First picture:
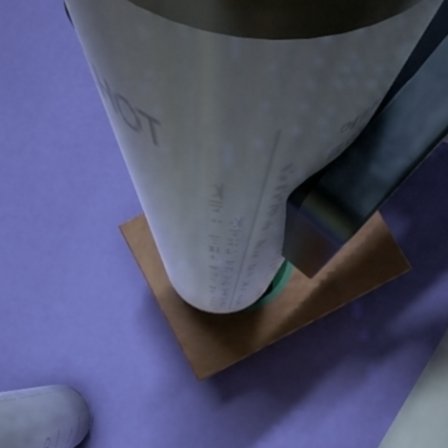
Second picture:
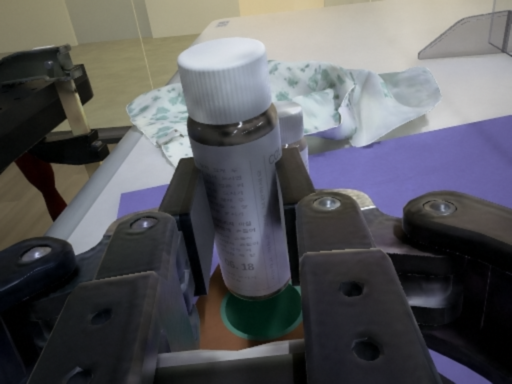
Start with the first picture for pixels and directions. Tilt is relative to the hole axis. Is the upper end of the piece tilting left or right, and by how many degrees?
Right, 5 degrees
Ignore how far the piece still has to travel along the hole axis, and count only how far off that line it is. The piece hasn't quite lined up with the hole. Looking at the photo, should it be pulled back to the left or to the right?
It should be pulled back to the right.
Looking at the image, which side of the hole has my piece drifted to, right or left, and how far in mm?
Left, 4 mm
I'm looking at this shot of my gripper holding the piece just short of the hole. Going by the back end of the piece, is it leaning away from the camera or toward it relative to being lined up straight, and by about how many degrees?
Away from the camera, 4°
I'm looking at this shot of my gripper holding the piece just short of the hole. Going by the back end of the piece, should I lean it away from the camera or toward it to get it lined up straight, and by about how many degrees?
Toward the camera, 4°
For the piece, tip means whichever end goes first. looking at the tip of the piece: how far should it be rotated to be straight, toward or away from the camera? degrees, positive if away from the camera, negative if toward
+4°
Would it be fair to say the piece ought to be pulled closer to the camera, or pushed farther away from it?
pushed
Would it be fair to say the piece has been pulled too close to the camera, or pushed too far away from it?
pulled
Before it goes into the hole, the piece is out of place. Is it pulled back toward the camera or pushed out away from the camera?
Pulled back
